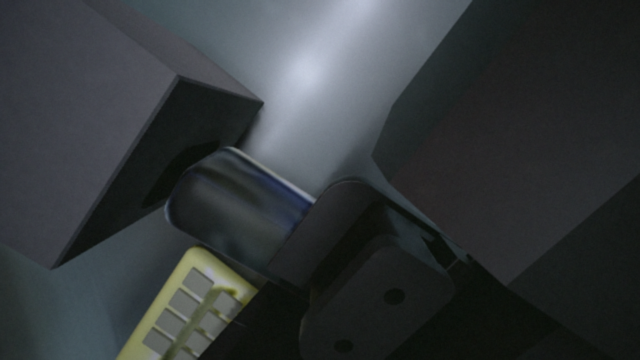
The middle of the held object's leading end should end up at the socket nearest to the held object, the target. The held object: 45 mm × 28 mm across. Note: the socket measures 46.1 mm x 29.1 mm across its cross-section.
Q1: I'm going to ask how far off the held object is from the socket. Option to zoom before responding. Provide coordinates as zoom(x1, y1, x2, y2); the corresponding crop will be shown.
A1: zoom(20, 70, 300, 350)
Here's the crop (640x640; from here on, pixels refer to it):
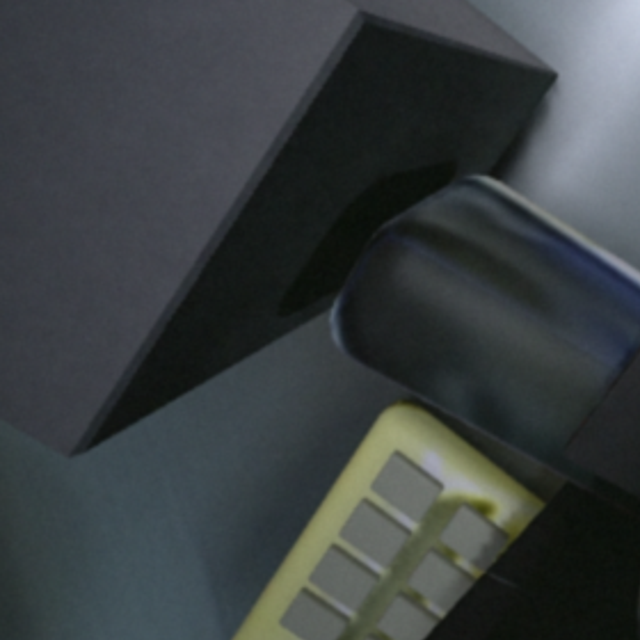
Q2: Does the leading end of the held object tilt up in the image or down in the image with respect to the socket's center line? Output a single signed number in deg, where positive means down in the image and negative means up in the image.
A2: 4
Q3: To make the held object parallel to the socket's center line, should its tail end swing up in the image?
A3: No
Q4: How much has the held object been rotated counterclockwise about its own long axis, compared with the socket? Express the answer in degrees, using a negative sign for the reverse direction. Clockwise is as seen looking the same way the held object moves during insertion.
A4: 7
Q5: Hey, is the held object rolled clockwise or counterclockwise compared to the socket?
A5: Counterclockwise
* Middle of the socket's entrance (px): (382, 228)
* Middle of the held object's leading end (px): (397, 237)
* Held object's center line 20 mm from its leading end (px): (493, 294)
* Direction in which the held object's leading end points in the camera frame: [-0.82, -0.54, -0.18]
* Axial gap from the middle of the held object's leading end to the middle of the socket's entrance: 3.1 mm
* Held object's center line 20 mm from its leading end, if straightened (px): (488, 301)
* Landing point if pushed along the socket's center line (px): (383, 227)
